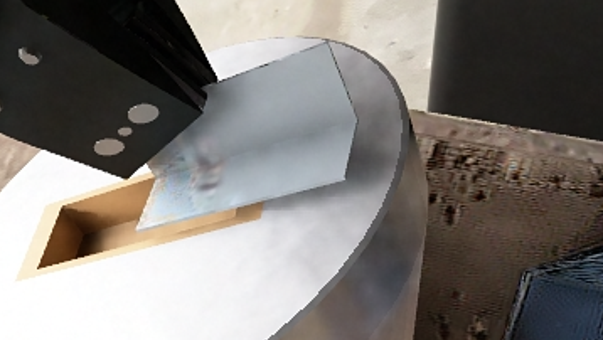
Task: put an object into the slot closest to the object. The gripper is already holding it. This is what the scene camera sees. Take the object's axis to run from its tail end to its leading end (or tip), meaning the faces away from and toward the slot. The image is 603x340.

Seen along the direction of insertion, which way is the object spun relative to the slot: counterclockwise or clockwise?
It's spun clockwise.

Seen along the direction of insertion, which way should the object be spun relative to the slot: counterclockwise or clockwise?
It should be spun counterclockwise.

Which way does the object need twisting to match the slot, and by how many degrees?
Counterclockwise, 4.3°

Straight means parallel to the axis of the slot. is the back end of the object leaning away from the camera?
yes

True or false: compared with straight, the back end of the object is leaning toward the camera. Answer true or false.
false

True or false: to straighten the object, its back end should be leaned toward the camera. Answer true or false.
true

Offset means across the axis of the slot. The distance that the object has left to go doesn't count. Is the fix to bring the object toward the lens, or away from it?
Away from the lens, 18.2 mm.

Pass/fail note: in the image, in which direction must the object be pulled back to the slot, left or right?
Left
